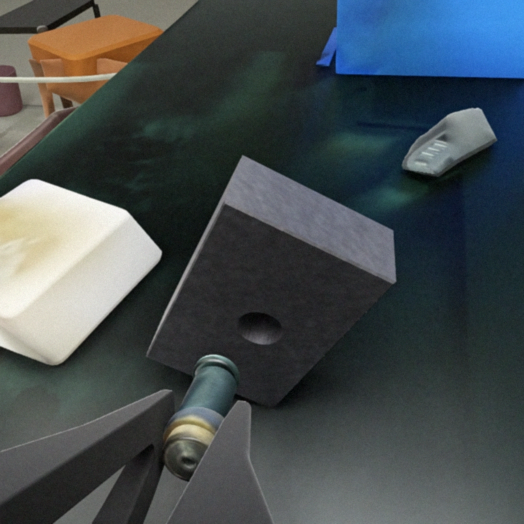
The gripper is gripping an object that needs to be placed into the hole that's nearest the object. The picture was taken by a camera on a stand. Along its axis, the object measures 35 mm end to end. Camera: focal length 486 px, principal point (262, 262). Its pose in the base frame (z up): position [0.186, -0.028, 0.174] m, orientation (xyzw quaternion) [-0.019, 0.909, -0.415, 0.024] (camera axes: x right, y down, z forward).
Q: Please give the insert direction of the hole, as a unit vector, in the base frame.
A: [-0.11, -0.99, 0.00]
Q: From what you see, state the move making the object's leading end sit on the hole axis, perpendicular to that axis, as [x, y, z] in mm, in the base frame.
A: [-9.3, 1.0, -3.1]
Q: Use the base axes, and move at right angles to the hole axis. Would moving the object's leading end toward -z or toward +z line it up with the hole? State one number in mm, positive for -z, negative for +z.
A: 3.1
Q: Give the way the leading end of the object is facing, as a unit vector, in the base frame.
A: [-0.11, -0.95, -0.28]
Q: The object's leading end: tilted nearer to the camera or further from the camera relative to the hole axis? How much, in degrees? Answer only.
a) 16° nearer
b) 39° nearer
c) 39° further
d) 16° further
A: d
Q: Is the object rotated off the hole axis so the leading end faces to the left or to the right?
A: Right
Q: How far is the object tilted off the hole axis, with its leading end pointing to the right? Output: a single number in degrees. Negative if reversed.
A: 3
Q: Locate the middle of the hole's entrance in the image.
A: (259, 328)
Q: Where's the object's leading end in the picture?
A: (217, 373)
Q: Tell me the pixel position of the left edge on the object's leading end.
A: (195, 366)
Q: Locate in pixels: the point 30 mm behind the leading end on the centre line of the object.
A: (187, 447)
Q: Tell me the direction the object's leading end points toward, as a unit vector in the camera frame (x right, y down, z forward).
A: [0.16, -0.41, 0.90]
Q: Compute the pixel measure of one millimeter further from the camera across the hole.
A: 1.9
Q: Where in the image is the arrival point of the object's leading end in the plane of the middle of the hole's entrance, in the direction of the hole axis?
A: (232, 319)
